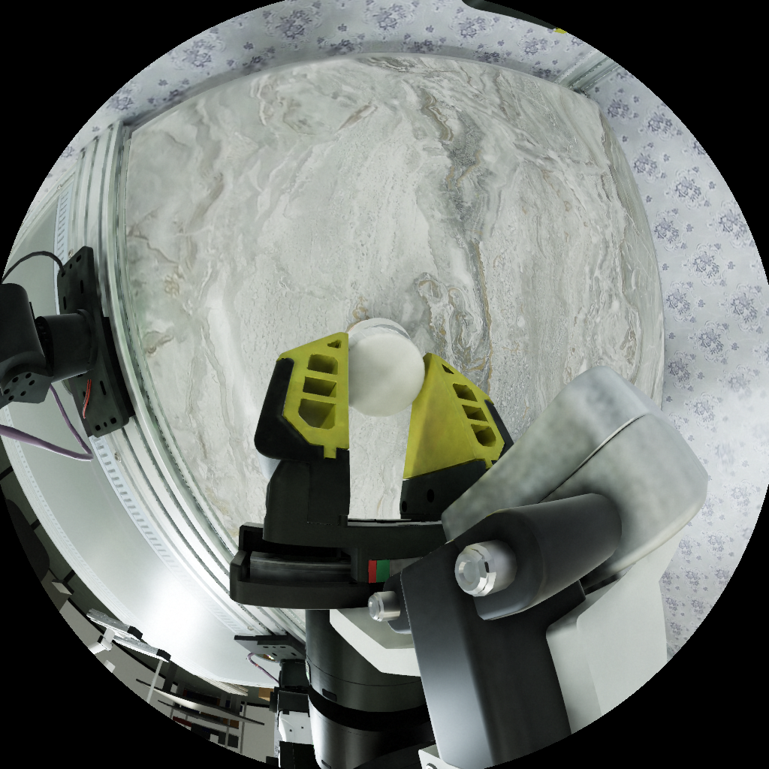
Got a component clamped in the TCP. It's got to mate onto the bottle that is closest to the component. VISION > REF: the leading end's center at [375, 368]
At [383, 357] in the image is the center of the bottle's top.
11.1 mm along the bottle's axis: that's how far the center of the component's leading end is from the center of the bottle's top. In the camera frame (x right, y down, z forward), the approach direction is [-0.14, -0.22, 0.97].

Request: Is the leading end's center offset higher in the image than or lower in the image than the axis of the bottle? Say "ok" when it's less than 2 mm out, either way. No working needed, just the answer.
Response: Lower
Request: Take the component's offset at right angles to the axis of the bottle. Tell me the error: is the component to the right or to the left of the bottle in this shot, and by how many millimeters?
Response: To the left, 5.5 millimeters
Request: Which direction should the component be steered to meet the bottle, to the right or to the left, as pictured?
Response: It should be steered to the right.
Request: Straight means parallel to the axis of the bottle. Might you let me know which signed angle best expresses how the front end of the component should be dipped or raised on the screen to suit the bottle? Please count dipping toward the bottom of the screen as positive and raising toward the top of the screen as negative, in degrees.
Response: +7°
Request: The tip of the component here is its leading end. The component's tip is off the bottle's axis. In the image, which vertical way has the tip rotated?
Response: Up
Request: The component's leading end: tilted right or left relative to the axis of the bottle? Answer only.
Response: Left
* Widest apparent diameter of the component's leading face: 82 px
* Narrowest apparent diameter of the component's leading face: 76 px
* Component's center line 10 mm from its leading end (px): [380, 374]
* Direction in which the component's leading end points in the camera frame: [-0.27, -0.34, 0.90]
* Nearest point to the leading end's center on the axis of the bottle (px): [386, 360]
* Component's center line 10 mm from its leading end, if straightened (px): [378, 371]
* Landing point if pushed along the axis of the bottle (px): [373, 364]
